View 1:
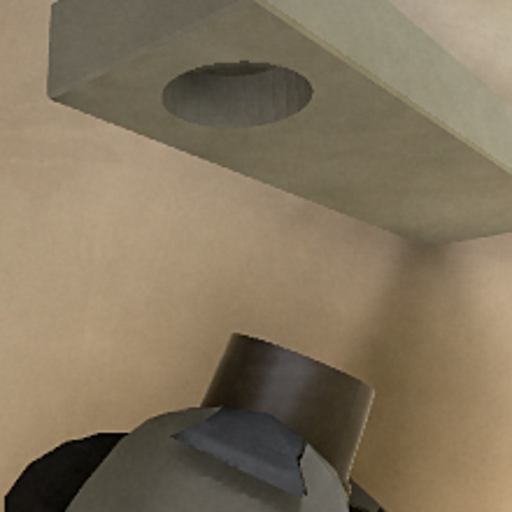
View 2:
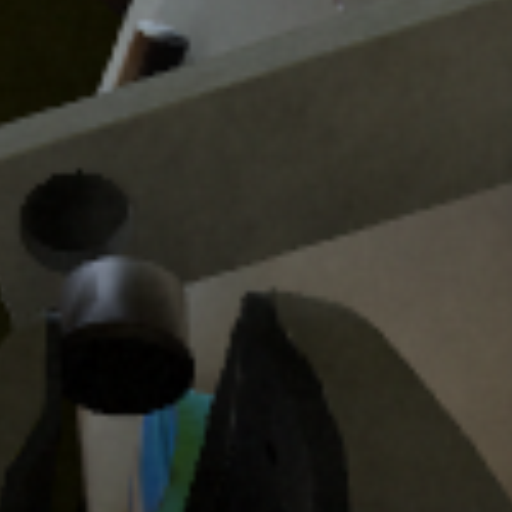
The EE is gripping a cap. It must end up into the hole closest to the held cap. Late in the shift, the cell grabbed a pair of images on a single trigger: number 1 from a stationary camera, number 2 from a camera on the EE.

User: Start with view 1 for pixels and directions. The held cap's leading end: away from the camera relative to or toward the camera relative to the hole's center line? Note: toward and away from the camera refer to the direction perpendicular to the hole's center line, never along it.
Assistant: Away
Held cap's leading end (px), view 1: [301, 362]
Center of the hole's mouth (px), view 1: [236, 97]
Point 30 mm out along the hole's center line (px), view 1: [245, 388]
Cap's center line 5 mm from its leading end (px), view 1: [283, 411]
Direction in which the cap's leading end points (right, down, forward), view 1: [0.38, -0.90, 0.21]
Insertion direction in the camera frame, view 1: [-0.01, -0.96, 0.27]
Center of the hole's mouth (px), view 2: [76, 223]
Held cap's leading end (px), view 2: [123, 297]
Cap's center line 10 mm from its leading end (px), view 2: [120, 370]
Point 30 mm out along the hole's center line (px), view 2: [95, 344]
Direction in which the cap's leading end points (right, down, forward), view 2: [0.07, -0.70, 0.71]
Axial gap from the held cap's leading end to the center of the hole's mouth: 27.6 mm
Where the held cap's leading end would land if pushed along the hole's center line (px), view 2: [102, 193]
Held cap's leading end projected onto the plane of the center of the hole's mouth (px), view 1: [287, 102]
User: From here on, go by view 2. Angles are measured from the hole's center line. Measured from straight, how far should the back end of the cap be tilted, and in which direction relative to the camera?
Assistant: 21°, toward the camera
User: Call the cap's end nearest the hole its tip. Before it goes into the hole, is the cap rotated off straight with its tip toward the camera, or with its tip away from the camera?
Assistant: It's rotated with its tip toward the camera.
